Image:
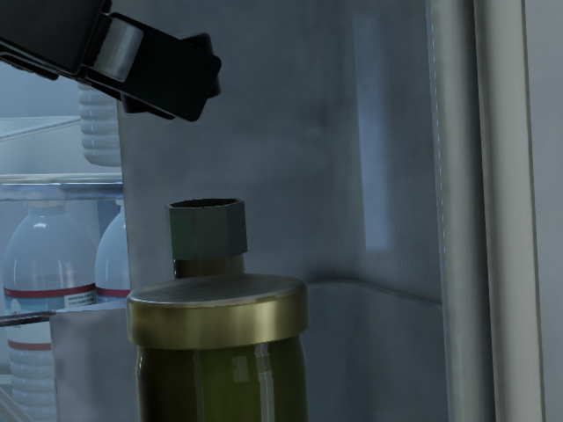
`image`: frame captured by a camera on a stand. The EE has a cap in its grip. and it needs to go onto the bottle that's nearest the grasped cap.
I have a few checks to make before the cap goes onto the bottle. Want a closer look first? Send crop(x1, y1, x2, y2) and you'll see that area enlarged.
crop(60, 70, 300, 310)
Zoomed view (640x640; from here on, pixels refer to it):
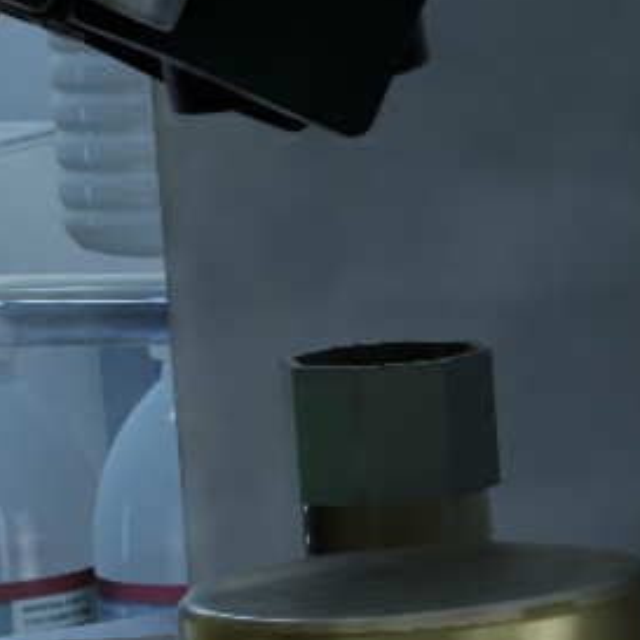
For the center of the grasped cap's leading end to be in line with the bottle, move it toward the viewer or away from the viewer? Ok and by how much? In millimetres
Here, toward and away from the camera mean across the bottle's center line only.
Hard to tell from this view: somewhere between 6.0 mm toward and 5.0 mm away. I'd look again from closer, or from another side.
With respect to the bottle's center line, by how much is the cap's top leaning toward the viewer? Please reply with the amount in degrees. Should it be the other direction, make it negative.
1
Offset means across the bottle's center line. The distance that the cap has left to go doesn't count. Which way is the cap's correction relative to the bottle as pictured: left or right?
Right
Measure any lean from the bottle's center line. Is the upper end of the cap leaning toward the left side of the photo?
Yes
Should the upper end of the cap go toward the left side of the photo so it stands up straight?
No
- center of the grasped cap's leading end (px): (301,88)
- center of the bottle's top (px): (384,352)
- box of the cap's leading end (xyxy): [172, 61, 431, 116]
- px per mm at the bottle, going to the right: 8.5
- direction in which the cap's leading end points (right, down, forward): [0.18, 0.97, 0.14]
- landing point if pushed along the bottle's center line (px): (319,358)
